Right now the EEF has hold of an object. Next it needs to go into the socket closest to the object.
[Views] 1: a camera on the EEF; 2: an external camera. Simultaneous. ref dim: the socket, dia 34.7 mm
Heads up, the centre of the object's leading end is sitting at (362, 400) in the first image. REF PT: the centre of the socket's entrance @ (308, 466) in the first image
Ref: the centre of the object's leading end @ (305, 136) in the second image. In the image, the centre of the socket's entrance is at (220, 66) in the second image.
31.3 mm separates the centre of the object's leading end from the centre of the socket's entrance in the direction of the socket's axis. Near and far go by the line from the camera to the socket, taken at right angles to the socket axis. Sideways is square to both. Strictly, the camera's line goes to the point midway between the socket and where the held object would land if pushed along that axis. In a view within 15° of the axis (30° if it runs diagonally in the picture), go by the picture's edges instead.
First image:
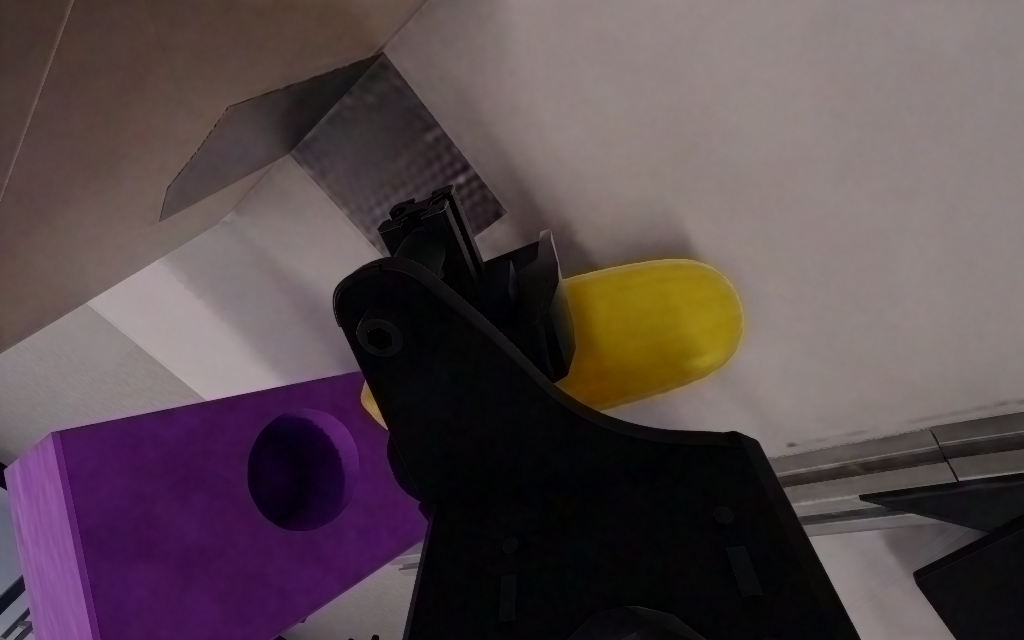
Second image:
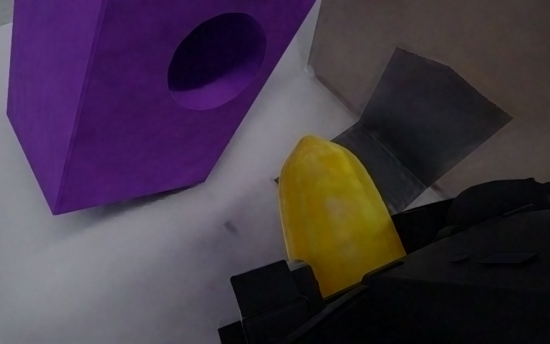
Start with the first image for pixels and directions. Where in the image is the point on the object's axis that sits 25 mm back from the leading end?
(451, 377)

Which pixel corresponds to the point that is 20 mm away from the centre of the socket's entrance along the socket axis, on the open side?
(349, 454)

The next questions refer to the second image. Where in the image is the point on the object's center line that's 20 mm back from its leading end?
(326, 199)

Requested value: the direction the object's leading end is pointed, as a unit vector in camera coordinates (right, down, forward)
[-0.29, -0.95, 0.14]

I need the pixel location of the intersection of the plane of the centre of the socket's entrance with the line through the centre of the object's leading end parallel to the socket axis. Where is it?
(247, 71)

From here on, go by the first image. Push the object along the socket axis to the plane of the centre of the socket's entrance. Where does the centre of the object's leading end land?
(298, 426)

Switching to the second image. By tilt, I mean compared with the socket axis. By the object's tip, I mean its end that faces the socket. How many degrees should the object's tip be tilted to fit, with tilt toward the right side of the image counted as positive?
-22.9°

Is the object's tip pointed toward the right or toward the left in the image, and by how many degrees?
Toward the right, 22.9°

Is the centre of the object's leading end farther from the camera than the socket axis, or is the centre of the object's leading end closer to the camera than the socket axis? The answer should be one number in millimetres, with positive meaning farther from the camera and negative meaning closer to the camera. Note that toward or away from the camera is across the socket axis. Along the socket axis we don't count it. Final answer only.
11.0

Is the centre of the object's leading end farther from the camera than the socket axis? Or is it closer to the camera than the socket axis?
Farther

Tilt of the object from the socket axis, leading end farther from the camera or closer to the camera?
Closer

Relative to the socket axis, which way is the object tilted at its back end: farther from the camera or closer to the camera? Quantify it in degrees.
7.7 deg farther
